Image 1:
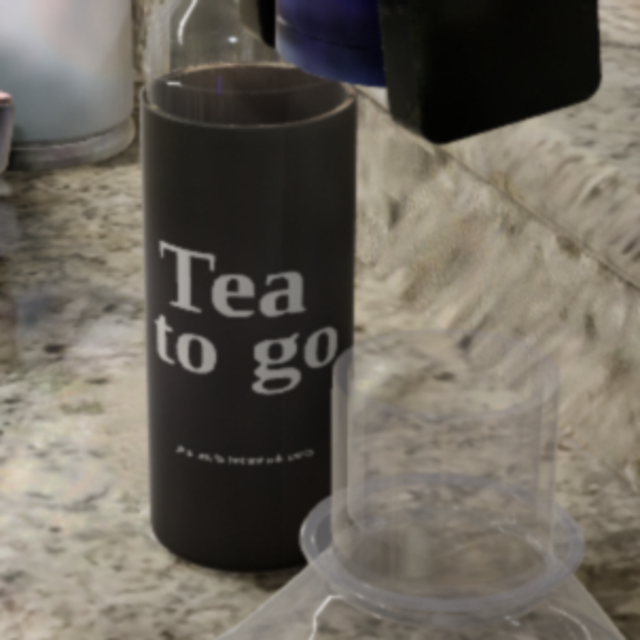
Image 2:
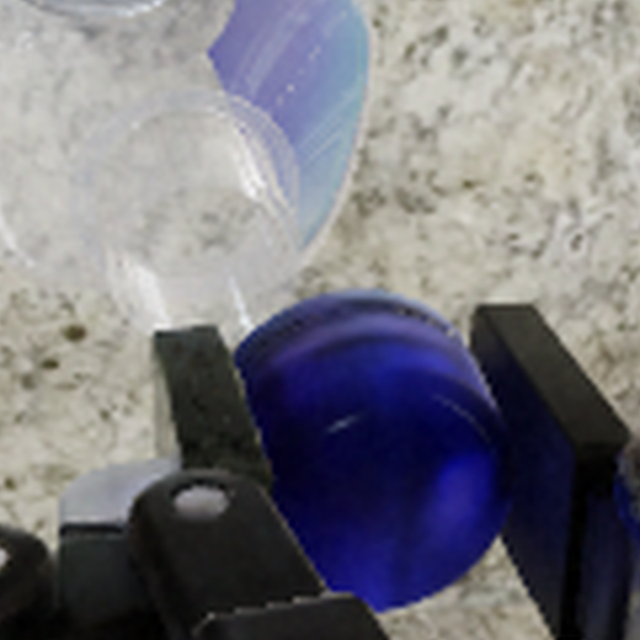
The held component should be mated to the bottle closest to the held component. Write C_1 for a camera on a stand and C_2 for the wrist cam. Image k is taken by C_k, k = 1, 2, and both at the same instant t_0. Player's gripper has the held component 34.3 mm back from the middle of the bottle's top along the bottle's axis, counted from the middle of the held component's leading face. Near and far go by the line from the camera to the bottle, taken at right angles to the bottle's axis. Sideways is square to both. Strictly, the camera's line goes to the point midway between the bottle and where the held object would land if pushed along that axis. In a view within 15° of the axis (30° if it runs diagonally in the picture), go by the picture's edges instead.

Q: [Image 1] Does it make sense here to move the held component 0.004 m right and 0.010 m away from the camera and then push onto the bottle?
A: No. That move goes the wrong way. Move the held component 0.004 m right and 0.010 m towards the camera. Then push it straight on.
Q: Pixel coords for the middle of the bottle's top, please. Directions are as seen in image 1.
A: [446, 372]
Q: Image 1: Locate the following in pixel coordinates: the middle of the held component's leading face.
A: [416, 46]
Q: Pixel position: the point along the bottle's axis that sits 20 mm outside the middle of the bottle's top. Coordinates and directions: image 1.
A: [452, 202]
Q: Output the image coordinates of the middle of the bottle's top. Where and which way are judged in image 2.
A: [205, 264]
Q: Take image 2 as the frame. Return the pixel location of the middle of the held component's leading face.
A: [344, 410]
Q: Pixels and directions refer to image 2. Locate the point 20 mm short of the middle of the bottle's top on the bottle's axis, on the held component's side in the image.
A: [229, 343]
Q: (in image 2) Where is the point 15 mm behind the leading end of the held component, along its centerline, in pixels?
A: [374, 488]
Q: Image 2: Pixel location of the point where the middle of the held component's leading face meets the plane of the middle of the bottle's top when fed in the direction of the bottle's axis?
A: [288, 266]
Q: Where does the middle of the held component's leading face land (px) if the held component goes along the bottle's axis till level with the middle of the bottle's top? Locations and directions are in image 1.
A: [408, 335]
